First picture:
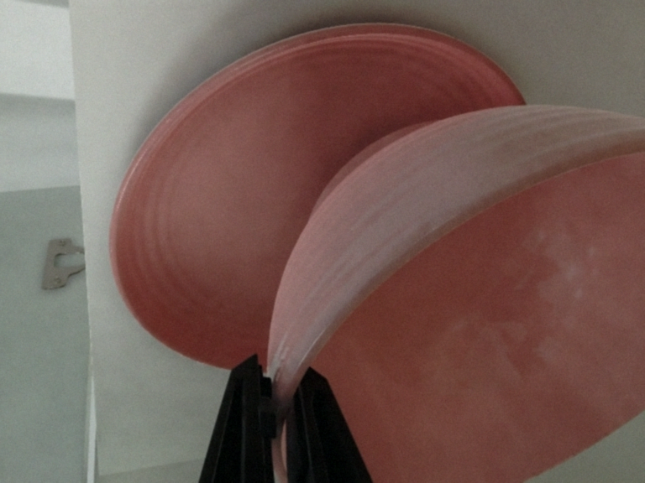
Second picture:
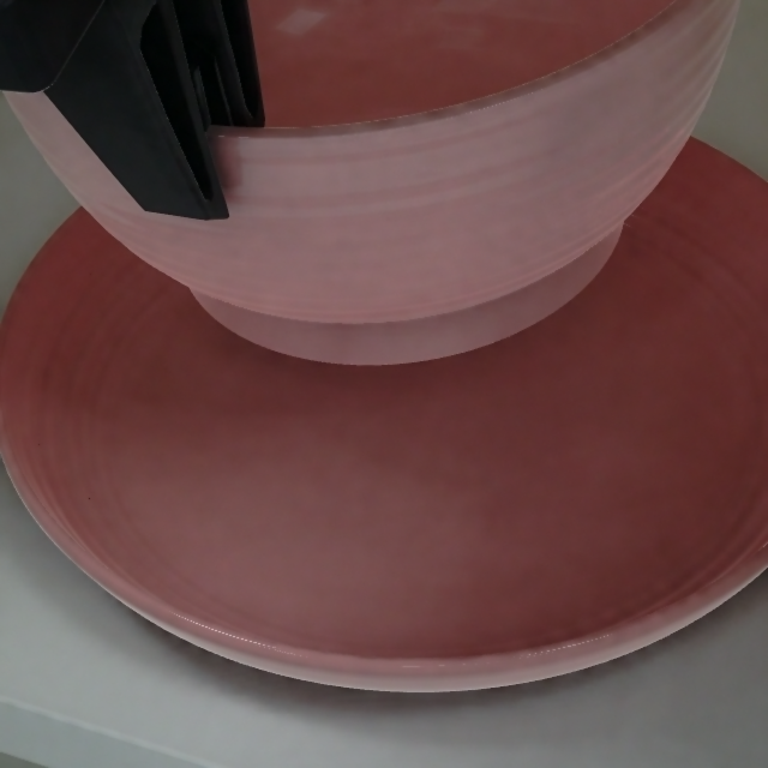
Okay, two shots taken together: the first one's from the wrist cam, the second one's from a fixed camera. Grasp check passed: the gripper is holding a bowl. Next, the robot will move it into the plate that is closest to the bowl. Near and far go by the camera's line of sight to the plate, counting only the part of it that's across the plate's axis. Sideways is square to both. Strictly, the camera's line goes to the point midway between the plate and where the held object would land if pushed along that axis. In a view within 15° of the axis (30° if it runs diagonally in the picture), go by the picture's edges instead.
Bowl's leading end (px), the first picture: (415,228)
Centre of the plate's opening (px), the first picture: (342,247)
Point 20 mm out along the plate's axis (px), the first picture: (359,283)
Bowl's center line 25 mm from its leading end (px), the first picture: (445,269)
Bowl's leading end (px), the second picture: (400,219)
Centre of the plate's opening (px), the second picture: (427,336)
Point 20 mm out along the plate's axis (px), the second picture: (424,257)
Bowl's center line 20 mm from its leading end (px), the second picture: (388,140)
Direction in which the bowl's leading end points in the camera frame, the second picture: [0.12, 0.74, 0.66]
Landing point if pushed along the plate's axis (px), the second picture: (401,245)
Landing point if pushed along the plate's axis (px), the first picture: (408,218)

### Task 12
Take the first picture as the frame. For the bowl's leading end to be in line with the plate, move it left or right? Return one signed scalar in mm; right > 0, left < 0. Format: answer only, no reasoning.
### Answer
-28.8

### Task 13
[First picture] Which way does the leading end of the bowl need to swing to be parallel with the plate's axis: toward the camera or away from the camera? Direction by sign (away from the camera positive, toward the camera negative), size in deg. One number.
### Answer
-5

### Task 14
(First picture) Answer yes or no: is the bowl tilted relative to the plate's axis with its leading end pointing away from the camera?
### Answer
Yes

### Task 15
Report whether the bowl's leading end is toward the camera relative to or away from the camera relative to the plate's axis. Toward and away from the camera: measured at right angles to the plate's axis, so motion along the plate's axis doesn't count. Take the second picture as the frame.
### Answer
Away

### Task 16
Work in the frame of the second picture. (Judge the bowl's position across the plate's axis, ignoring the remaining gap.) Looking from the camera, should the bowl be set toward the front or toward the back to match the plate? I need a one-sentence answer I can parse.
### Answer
It should be set toward the front.
